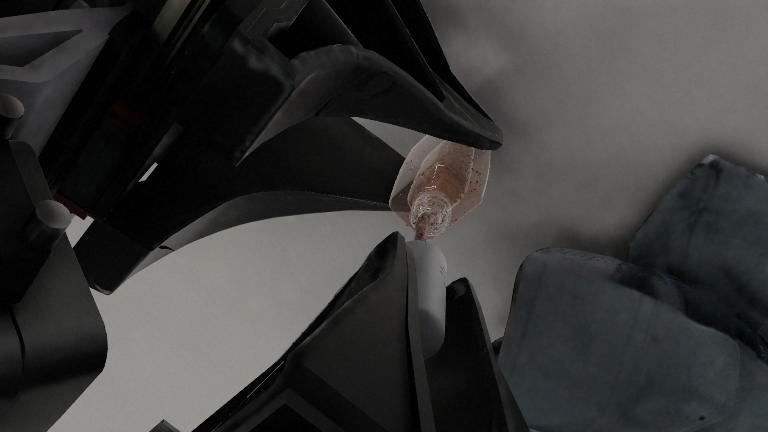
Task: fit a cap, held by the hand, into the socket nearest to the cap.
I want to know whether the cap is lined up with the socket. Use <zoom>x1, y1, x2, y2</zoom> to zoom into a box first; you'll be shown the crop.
<zoom>380, 180, 510, 310</zoom>
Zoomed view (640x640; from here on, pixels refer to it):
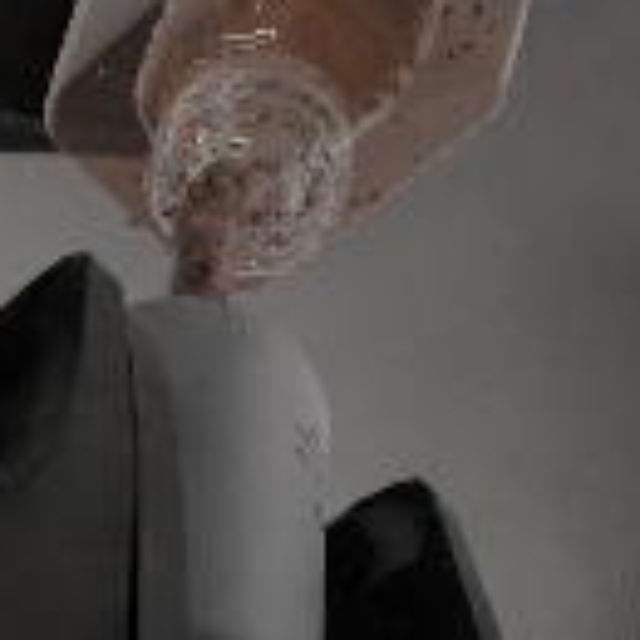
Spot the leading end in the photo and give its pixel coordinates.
[211, 200]
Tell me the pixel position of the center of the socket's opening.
[239, 205]
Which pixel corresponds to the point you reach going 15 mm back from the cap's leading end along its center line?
[199, 324]
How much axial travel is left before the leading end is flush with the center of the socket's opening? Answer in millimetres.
2.8 mm
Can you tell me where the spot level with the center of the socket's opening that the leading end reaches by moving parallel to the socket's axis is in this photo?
[218, 174]
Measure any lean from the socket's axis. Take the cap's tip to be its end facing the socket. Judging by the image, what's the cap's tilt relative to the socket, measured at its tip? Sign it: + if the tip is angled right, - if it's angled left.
-5°
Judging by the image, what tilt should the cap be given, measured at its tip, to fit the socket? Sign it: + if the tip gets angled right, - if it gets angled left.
5°
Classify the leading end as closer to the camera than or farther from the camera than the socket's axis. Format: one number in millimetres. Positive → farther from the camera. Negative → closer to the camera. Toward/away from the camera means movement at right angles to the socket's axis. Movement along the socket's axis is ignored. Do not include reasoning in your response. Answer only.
-1.7
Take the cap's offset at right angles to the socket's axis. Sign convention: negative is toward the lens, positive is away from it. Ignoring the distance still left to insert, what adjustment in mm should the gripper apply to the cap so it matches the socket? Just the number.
1.7
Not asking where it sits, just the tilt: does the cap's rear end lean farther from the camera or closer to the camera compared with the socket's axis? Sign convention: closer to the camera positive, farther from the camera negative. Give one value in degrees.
9
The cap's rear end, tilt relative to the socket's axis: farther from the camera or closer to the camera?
closer
